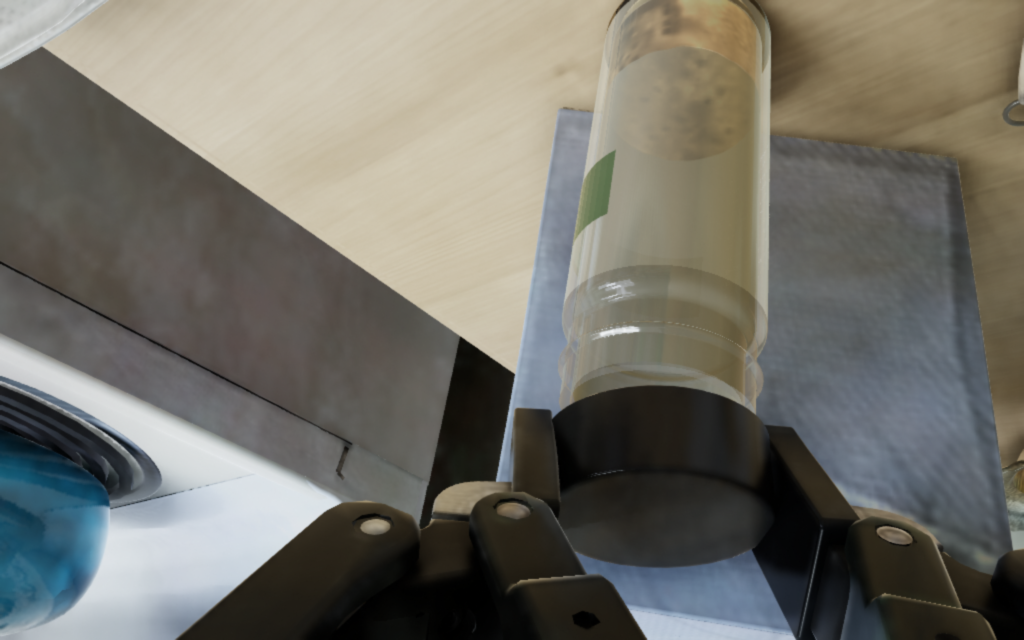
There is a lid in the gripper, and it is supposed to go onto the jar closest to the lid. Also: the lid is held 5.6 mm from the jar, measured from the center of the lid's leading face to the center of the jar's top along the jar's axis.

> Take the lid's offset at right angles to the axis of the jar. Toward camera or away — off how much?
2.0 mm away from the camera.
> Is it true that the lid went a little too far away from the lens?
Yes
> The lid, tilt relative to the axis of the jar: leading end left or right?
left
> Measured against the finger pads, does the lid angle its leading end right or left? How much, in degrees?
right, 2 degrees
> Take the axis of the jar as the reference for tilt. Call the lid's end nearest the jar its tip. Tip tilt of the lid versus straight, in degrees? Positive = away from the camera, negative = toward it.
+5°
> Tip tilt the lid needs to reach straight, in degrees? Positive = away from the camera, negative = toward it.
-5°
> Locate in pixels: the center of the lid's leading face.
[653, 445]
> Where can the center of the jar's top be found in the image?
[655, 413]
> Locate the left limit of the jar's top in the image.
[558, 404]
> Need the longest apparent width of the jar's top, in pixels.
197 px
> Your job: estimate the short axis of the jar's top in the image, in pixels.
87 px
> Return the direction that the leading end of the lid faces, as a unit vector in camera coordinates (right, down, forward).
[0.07, -0.79, 0.60]
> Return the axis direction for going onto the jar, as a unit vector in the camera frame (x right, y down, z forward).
[0.16, -0.84, 0.52]
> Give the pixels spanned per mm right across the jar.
5.4
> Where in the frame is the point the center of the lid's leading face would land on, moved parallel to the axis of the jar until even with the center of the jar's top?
[656, 417]
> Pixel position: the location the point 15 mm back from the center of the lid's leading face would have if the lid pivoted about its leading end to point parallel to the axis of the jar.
[647, 522]
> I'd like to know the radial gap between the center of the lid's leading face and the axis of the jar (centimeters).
0.20 cm
